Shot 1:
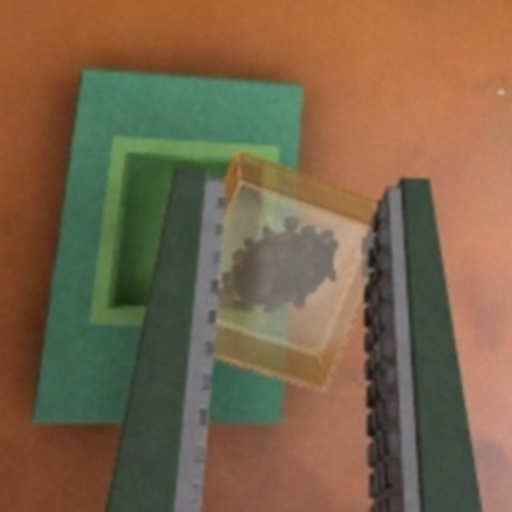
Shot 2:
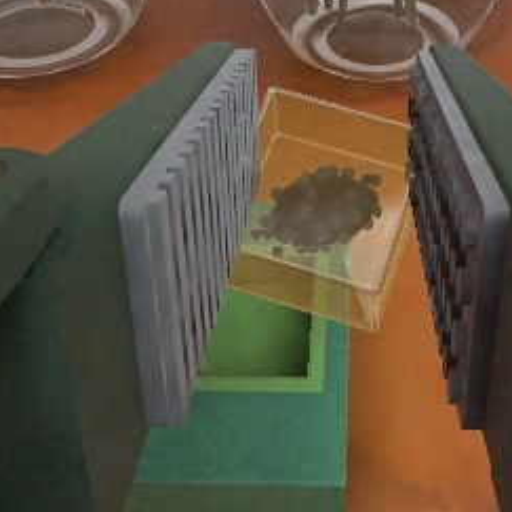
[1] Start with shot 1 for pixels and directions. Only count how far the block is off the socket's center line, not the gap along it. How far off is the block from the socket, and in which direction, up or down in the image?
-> 5 mm down

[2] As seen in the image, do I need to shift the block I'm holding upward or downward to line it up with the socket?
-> upward

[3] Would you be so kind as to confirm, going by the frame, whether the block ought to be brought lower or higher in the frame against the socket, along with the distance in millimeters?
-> Higher, 5 mm

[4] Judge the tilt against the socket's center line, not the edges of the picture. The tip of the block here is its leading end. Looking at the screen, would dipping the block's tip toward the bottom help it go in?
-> Yes

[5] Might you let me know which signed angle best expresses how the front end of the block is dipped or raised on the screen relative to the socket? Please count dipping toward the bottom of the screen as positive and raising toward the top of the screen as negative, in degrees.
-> -20°

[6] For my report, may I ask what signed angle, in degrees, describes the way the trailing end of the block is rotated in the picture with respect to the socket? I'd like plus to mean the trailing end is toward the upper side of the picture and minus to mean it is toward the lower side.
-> -20°

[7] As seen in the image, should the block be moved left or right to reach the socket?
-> Left

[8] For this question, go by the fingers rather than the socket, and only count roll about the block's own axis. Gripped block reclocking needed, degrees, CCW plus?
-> +17°

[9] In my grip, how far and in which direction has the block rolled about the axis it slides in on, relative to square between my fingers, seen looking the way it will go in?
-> 17° clockwise

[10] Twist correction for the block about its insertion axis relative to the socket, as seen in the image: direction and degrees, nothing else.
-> counterclockwise 17°
